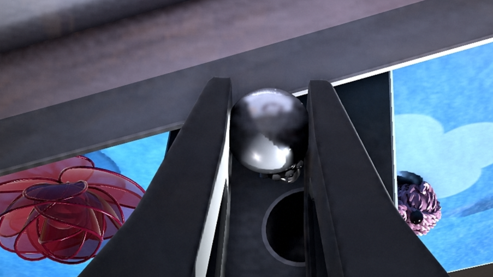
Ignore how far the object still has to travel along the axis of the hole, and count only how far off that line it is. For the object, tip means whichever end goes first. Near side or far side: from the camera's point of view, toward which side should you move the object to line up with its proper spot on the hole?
Near side
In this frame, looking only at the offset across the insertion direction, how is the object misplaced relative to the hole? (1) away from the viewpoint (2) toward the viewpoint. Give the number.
1
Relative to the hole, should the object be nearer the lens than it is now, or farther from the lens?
Nearer
